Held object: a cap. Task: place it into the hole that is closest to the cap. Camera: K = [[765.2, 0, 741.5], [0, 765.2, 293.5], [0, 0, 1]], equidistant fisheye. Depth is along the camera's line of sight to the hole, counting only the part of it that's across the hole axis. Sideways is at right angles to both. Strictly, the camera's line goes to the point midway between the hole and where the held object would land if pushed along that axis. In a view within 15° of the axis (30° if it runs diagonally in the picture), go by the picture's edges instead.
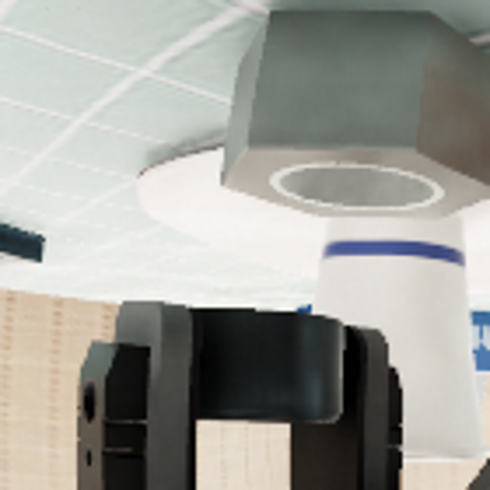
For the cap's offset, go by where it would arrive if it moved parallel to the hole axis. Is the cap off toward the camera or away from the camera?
toward the camera
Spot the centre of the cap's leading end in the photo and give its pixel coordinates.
(255, 317)
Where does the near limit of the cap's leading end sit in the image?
(249, 307)
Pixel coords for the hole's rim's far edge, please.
(350, 206)
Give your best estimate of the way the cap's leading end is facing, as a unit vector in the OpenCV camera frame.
[-0.02, -0.99, 0.13]
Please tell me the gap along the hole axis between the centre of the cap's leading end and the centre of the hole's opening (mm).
27.3
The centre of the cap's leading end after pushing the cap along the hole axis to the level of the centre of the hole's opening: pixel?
(270, 154)
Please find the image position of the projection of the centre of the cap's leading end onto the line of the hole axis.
(347, 330)
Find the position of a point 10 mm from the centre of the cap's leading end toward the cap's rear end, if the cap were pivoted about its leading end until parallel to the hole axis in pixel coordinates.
(253, 379)
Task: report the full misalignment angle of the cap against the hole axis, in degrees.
0
